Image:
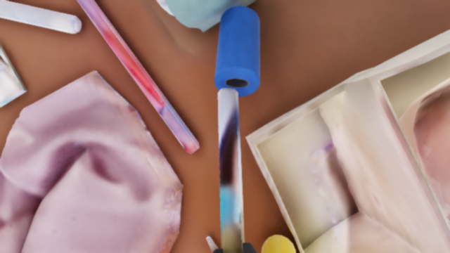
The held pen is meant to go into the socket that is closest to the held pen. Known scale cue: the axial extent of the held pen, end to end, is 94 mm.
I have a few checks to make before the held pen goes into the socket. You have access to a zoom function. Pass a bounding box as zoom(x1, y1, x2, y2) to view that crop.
zoom(180, 60, 290, 170)
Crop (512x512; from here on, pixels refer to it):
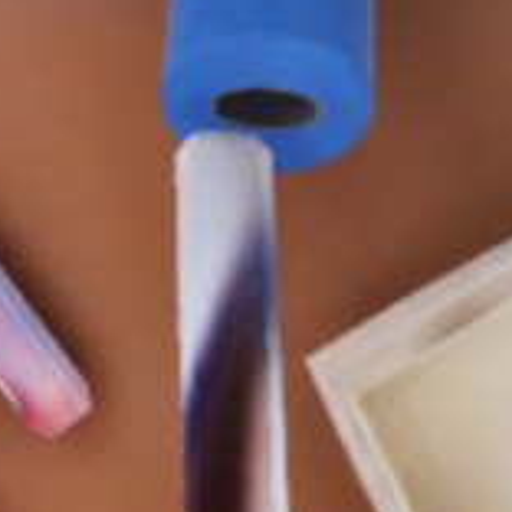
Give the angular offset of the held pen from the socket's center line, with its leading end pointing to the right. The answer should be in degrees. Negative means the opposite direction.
-5
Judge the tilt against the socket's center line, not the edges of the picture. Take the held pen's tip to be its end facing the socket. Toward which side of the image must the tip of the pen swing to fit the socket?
Right
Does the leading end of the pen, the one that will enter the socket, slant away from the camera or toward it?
toward
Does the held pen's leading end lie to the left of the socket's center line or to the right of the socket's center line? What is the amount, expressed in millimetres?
Left, 4 mm
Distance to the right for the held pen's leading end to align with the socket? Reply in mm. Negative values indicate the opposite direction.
4
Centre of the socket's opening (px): (266, 108)
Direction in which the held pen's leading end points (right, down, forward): [-0.02, -0.94, 0.33]
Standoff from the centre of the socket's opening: 3 mm
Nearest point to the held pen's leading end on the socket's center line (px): (265, 136)
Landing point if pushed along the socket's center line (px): (224, 109)
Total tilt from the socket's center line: 13 deg
